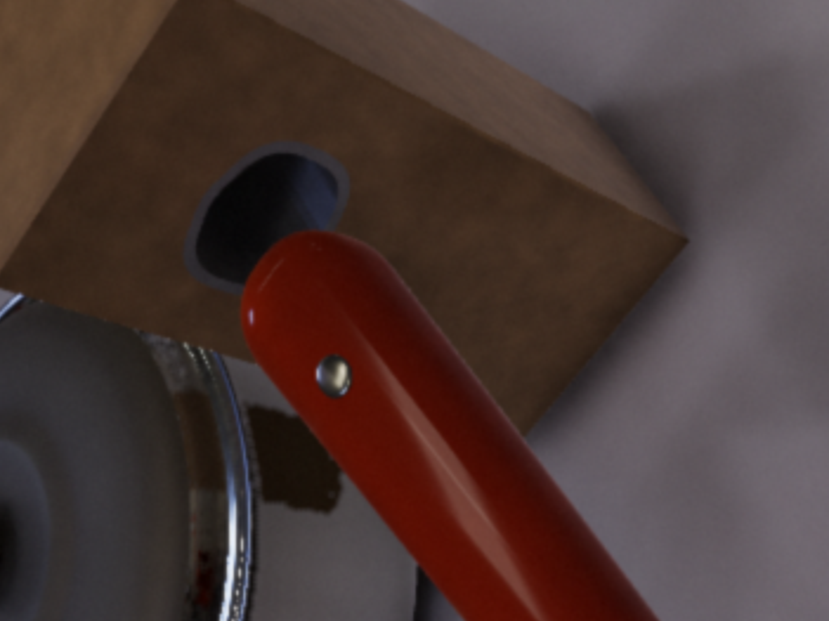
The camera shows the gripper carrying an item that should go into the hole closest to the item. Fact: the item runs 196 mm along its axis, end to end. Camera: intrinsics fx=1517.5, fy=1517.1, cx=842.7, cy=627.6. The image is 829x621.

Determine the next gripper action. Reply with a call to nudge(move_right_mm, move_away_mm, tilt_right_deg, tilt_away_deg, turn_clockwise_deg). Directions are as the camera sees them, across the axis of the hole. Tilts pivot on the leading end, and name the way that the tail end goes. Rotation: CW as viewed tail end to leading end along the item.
nudge(1.0, 8.2, -7, -16, 0)
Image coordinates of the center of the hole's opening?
(267, 221)
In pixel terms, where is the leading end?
(277, 254)
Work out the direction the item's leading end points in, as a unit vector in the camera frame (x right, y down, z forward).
[-0.63, -0.77, 0.13]
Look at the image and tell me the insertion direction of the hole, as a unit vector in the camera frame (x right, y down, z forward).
[-0.53, -0.73, 0.42]
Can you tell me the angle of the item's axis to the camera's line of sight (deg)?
59
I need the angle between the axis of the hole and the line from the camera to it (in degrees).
42
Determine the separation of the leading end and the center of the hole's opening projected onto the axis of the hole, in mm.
14.3
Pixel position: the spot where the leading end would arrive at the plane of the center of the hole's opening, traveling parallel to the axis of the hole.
(229, 175)
